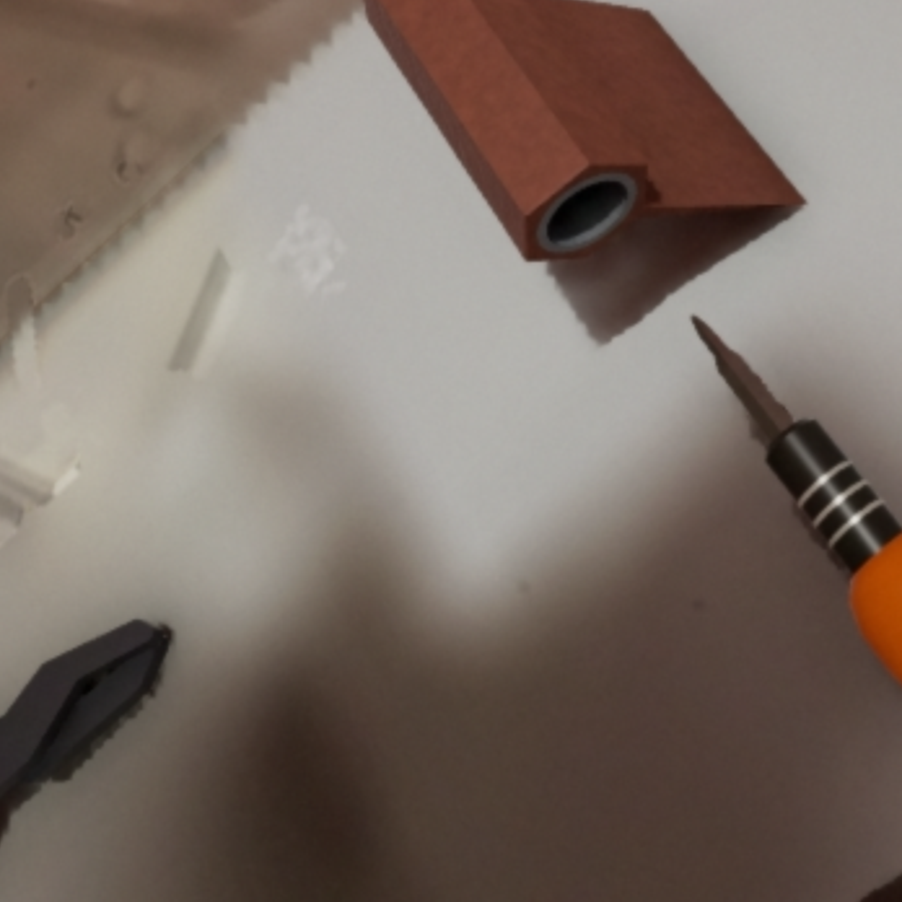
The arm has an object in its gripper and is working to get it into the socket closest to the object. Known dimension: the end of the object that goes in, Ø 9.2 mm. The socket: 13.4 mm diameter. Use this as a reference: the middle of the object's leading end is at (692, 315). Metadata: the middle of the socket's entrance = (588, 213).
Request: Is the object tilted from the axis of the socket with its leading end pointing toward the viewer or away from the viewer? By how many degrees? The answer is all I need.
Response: Toward, 5 degrees
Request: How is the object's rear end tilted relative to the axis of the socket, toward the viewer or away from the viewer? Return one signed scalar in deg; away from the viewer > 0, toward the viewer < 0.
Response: +5
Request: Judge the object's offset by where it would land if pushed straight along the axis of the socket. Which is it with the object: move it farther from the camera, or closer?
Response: Move it closer to the camera, 5 mm.
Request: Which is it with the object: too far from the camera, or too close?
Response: Too far from the camera, 5 mm.
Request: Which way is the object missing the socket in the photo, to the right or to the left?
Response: It's missing it to the right.
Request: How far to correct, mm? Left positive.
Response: 4 mm
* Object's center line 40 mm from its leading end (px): (871, 542)
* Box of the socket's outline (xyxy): [546, 180, 628, 245]
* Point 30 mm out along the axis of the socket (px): (698, 369)
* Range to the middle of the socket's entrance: 17.7 cm
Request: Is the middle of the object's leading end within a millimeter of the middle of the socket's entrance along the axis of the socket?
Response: No
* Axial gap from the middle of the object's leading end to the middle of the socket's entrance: 21 mm
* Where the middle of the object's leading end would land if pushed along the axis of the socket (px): (618, 213)
